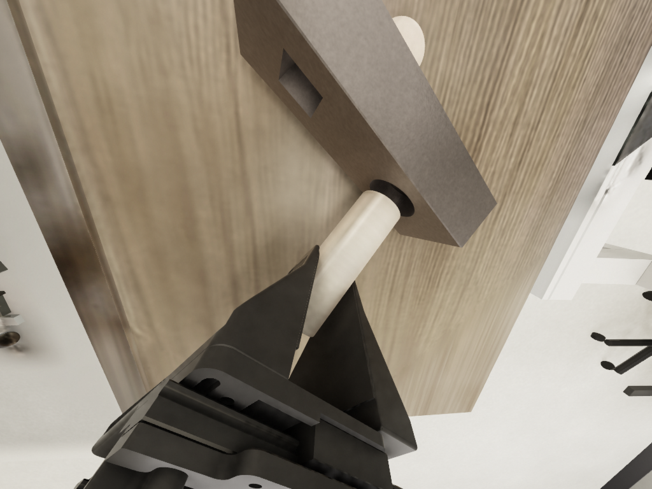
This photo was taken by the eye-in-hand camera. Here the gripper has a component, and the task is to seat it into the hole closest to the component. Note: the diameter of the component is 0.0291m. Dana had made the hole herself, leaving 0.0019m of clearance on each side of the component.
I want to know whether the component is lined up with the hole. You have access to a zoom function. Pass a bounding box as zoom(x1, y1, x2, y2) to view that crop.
zoom(310, 150, 470, 310)
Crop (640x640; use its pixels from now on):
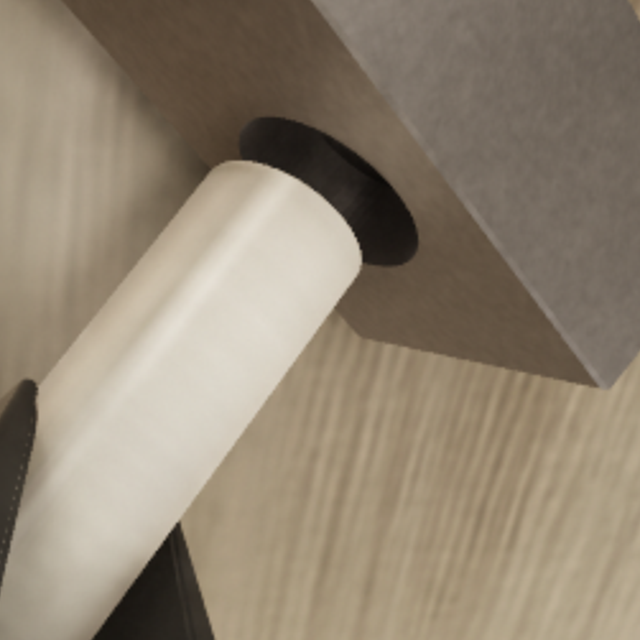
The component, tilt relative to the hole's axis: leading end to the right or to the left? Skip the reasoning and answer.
left
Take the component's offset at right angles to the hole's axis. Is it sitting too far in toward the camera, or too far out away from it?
Too far out away from it
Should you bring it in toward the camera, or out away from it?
In toward the camera
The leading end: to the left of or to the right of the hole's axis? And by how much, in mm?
2.1 mm left
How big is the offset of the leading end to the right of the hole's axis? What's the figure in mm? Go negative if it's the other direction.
-2.1
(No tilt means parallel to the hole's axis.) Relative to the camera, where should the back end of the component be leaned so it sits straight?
Away from the camera
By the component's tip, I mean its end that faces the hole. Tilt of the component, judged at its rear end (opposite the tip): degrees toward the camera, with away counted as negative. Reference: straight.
7°
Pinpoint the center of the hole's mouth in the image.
(323, 195)
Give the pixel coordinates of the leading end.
(280, 225)
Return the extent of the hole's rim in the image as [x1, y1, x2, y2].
[239, 116, 418, 266]
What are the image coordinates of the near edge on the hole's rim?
(358, 155)
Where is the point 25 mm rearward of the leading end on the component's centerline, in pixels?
(192, 341)
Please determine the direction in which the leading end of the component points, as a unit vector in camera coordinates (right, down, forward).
[0.61, -0.77, 0.19]
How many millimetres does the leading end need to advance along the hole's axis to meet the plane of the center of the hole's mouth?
5.2 mm
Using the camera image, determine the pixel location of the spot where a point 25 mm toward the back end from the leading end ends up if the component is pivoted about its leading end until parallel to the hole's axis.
(183, 340)
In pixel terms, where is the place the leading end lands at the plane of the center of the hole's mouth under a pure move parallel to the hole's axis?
(300, 202)
